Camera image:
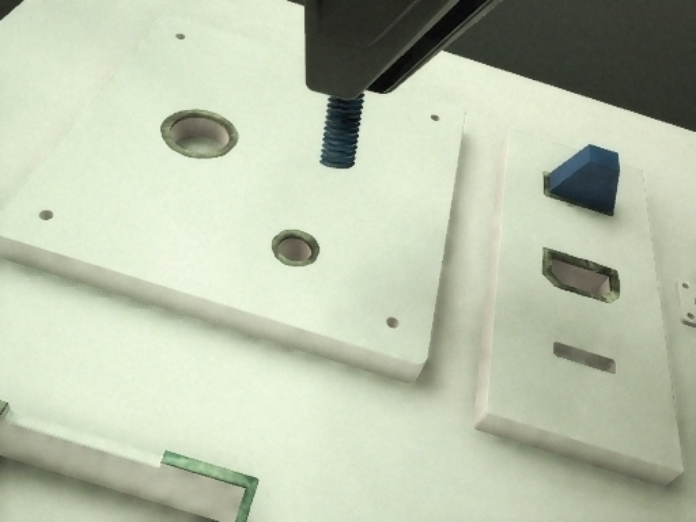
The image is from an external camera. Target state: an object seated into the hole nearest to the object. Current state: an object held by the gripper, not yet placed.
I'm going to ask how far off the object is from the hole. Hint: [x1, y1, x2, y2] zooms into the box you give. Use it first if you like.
[210, 80, 450, 320]
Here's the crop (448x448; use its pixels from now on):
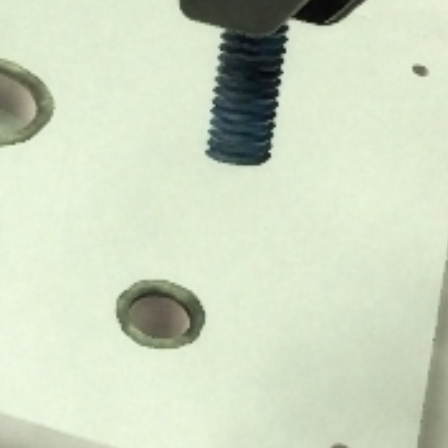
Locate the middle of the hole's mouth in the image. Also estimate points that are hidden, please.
(160, 314)
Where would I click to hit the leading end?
(237, 156)
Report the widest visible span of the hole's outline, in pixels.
63 px
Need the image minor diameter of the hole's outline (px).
47 px
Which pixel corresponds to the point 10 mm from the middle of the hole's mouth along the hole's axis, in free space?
(171, 266)
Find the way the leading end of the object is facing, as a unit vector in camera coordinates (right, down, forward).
[-0.14, 0.90, 0.41]
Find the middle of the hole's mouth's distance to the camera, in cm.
18.1 cm
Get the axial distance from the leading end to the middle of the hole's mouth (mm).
32.3 mm
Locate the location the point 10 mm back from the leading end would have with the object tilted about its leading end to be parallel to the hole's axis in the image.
(255, 92)
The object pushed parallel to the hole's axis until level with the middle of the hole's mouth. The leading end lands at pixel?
(190, 326)
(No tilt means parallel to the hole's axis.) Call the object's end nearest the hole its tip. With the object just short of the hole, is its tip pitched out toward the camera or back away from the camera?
Out toward the camera
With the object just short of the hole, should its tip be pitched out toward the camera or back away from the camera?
Back away from the camera
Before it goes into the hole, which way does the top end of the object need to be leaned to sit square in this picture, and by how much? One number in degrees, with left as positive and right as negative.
-7°
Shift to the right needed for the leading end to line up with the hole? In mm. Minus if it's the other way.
-4.6
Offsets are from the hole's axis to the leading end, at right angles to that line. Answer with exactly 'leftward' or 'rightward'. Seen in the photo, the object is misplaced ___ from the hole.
rightward
